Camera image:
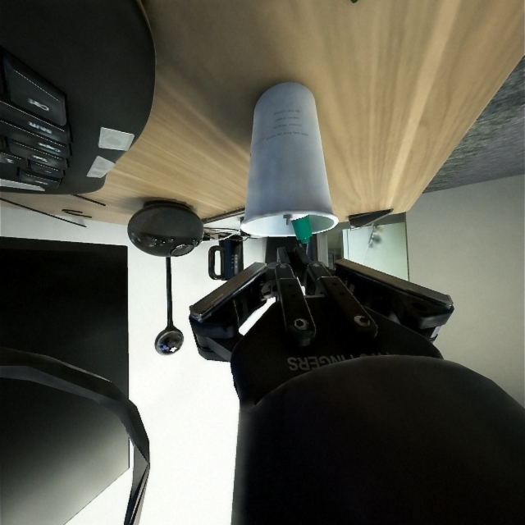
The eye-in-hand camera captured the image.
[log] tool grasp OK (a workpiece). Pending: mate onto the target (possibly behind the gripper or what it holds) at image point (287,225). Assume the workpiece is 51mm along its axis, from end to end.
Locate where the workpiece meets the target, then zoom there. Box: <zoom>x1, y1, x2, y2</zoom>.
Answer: <zoom>230, 200, 330, 300</zoom>
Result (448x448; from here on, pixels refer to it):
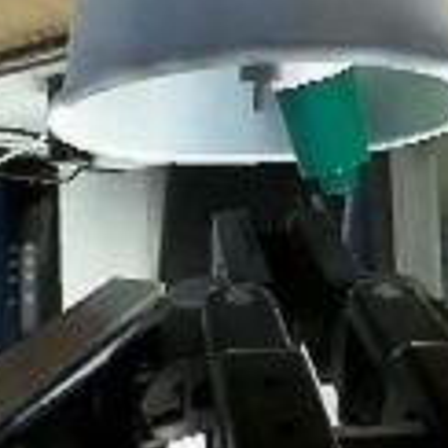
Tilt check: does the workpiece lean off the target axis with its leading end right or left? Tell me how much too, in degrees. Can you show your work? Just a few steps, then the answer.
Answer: Leading end at [263, 236]
10 mm back along its center line: [265, 281]
If it were straight, that would be at [265, 281]
The difference has a component of 0.2 px right
At about 4.62 px/mm, that's 0.2 / 4.62 = 0.0 mm
Its tail end leans asin(0.0 / 10) = 0° that way
=> 0°
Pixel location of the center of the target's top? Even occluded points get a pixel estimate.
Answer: [259, 113]
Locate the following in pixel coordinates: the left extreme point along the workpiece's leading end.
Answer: [235, 237]
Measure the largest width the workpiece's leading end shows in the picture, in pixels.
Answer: 56 px
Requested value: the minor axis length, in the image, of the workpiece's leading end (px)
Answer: 7 px
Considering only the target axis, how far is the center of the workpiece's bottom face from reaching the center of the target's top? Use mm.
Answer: 26.4 mm
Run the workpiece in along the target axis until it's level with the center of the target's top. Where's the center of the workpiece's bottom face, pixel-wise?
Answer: [259, 116]
